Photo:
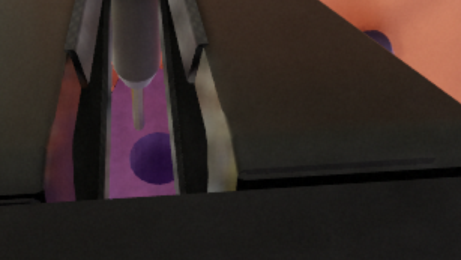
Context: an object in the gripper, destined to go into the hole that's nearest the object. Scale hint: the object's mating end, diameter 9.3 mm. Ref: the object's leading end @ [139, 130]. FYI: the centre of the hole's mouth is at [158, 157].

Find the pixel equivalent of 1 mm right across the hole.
4.5

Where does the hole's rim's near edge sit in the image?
[159, 184]

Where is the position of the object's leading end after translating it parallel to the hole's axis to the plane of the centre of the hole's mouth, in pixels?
[140, 167]

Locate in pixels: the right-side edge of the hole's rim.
[188, 156]

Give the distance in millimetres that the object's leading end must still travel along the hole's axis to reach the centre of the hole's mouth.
14 mm

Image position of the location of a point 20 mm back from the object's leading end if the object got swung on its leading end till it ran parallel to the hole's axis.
[137, 71]

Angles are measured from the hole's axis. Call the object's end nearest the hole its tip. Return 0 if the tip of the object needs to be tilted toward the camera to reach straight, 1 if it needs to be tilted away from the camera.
0

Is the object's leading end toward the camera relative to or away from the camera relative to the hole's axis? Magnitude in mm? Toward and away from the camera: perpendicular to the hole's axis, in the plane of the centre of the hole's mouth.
toward, 2 mm
